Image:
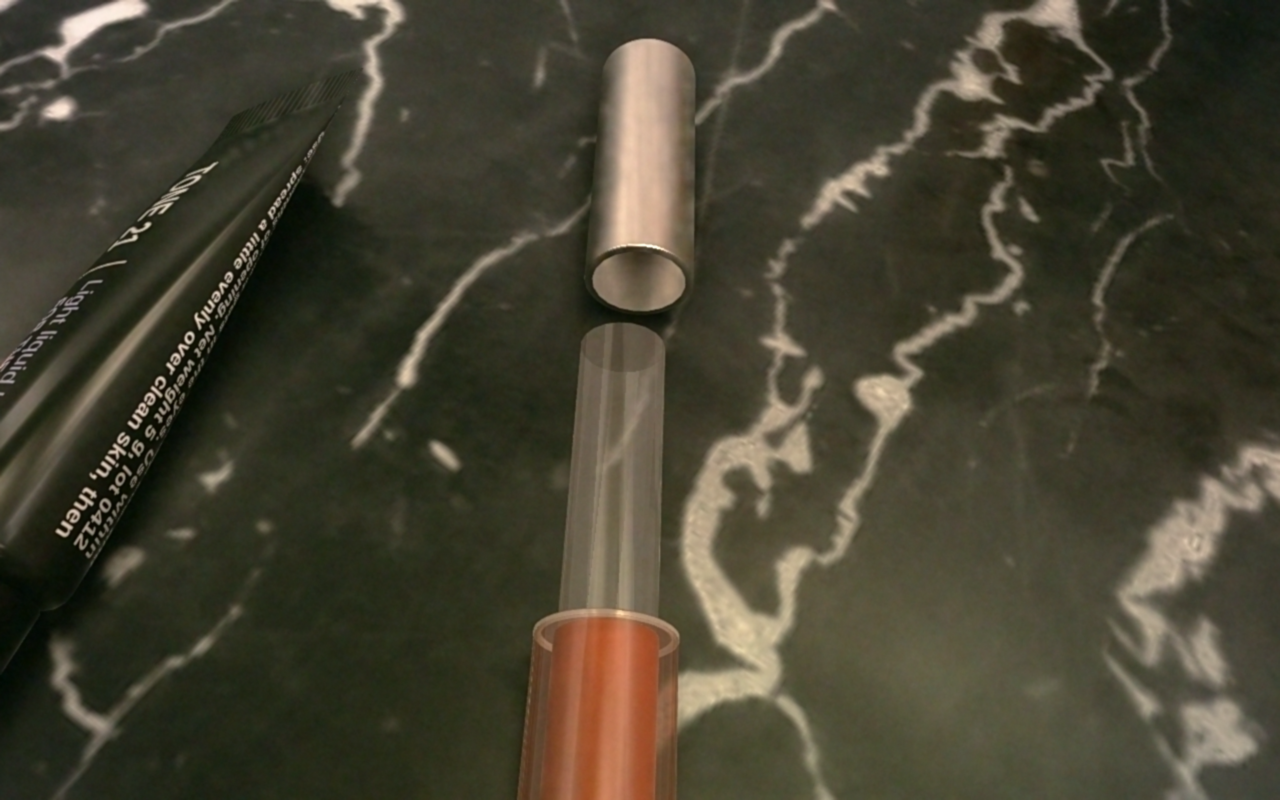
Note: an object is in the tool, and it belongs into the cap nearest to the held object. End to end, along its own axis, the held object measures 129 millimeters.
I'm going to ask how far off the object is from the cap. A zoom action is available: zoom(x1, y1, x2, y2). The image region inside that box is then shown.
zoom(340, 140, 850, 650)
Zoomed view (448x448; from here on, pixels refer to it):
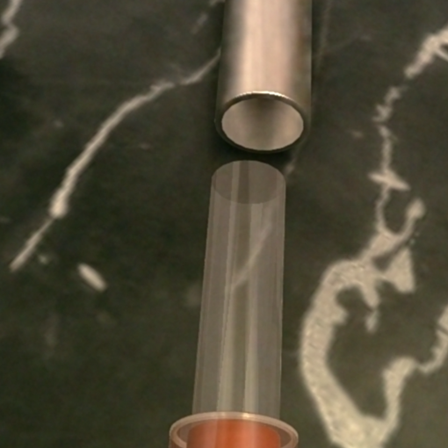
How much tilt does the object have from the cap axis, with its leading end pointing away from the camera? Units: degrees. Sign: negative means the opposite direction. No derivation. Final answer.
1
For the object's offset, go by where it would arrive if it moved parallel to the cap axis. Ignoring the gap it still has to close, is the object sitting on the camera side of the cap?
No
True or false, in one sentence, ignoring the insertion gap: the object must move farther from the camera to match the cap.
False, it must not move farther from the camera.
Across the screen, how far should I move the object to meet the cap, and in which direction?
1.6 mm to the right
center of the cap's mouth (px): (262, 125)
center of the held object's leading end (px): (248, 182)
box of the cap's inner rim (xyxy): [222, 98, 303, 149]
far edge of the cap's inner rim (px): (261, 150)
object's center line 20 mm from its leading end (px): (241, 308)
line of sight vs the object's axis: 54°
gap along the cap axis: 9.0 mm
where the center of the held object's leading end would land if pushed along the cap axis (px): (251, 132)
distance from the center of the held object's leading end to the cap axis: 2.5 mm
